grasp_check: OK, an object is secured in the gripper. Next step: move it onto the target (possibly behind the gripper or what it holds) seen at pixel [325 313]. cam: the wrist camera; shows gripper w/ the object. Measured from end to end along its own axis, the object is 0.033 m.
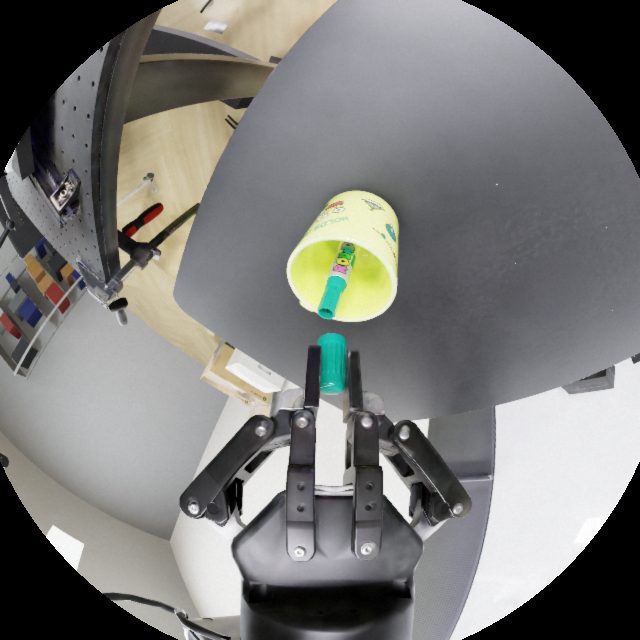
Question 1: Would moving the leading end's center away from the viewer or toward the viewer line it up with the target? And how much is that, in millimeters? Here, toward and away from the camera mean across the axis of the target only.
4 mm away
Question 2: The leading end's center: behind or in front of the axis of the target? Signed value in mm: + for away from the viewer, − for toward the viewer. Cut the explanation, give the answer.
-4
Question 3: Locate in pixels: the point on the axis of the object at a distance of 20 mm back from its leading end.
x=331, y=370
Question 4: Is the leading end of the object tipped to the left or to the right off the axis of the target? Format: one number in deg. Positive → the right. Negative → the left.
-13
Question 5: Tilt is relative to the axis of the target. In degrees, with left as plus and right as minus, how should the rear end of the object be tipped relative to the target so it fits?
+13°
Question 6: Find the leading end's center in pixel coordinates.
x=331, y=341
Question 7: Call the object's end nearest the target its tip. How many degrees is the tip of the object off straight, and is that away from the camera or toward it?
3°, away from the camera
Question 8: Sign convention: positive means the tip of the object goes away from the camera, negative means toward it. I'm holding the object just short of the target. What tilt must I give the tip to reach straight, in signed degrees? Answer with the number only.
-3
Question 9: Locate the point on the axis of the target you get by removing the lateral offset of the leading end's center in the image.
x=316, y=340
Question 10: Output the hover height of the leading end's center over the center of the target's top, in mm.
23
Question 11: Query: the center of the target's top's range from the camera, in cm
16.4 cm
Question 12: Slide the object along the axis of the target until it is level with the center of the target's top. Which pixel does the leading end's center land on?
x=340, y=313
